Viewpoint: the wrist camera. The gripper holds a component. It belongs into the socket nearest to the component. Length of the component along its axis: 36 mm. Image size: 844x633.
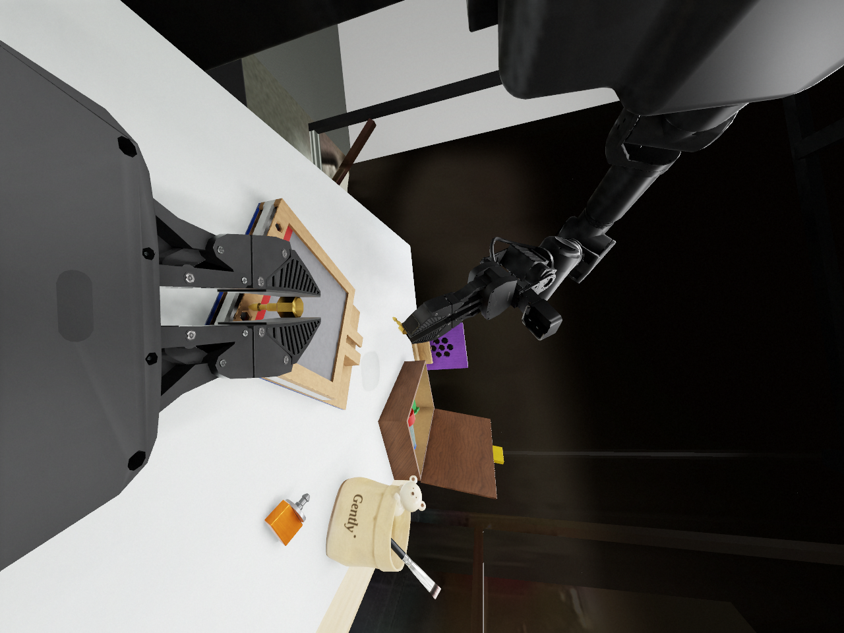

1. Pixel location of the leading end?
x=249, y=307
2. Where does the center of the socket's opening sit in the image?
x=246, y=316
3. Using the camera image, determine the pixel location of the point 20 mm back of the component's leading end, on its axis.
x=276, y=307
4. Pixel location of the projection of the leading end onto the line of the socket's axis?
x=247, y=316
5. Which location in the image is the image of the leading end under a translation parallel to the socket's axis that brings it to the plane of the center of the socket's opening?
x=247, y=307
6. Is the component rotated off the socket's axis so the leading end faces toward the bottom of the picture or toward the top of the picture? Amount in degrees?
Up, 7°
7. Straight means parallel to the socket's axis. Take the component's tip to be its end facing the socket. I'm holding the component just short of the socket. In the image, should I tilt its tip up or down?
Down
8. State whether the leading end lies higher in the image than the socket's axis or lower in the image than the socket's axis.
Higher
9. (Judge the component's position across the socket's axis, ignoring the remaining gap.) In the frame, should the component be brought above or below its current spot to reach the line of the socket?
Below
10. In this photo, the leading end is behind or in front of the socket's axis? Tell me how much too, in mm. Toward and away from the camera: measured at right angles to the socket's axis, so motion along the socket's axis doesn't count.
Behind, 3 mm
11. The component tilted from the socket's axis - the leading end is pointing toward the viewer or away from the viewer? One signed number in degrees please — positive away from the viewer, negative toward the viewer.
-10
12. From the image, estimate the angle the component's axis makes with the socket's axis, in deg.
12°
